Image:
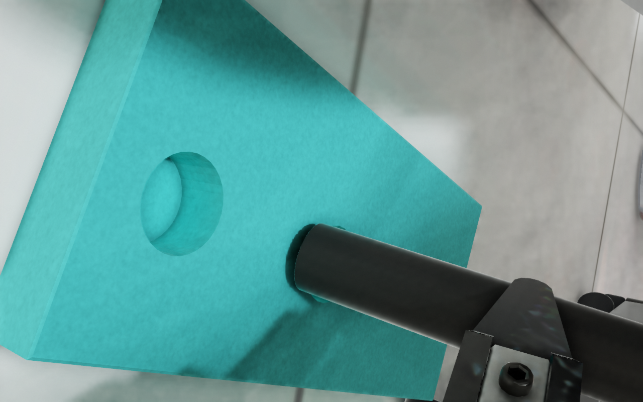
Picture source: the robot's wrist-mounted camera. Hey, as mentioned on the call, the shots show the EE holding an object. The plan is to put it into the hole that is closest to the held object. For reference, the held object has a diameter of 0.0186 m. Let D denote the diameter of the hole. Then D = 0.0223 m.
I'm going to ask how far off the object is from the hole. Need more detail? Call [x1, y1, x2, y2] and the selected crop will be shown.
[160, 82, 480, 402]
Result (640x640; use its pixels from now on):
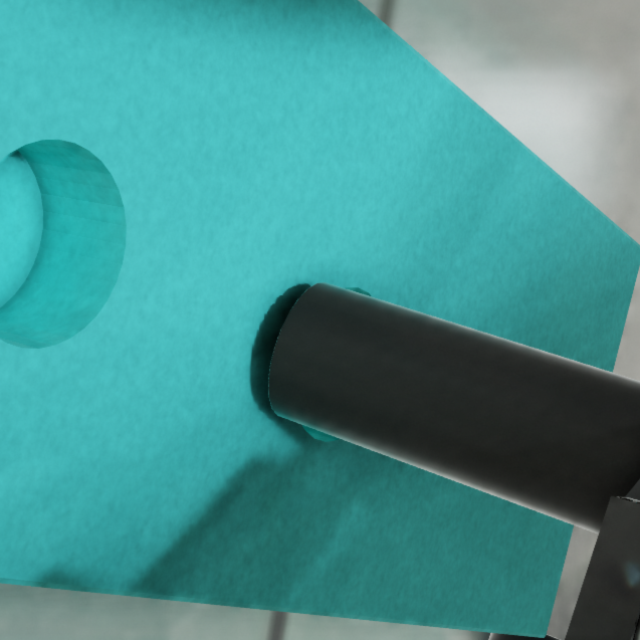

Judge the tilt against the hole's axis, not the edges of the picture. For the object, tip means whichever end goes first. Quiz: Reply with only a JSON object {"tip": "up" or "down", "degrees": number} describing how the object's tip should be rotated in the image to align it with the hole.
{"tip": "down", "degrees": 5}

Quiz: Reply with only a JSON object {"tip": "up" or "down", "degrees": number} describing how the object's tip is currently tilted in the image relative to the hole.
{"tip": "up", "degrees": 5}

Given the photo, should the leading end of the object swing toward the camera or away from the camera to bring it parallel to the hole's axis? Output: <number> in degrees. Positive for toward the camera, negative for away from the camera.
-14

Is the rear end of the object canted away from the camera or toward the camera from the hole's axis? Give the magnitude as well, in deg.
14° away

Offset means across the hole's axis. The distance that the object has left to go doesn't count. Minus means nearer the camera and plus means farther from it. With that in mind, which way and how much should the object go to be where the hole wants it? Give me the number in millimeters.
+13.5 mm

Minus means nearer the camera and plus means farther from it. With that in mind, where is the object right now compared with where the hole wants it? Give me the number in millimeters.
-13.5 mm

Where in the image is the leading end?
(303, 349)

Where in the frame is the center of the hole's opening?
(341, 364)

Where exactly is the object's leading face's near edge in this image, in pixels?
(274, 343)

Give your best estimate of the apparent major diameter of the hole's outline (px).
158

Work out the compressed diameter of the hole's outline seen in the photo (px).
89

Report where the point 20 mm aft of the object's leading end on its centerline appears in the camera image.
(441, 396)

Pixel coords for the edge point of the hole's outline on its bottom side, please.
(323, 441)

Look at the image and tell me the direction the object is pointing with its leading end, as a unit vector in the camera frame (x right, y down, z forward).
[-0.88, -0.26, 0.40]

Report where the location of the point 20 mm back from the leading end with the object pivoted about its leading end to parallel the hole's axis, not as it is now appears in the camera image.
(429, 380)

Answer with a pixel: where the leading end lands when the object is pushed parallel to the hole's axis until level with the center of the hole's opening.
(287, 345)

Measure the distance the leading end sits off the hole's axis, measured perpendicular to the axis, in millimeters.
13.6
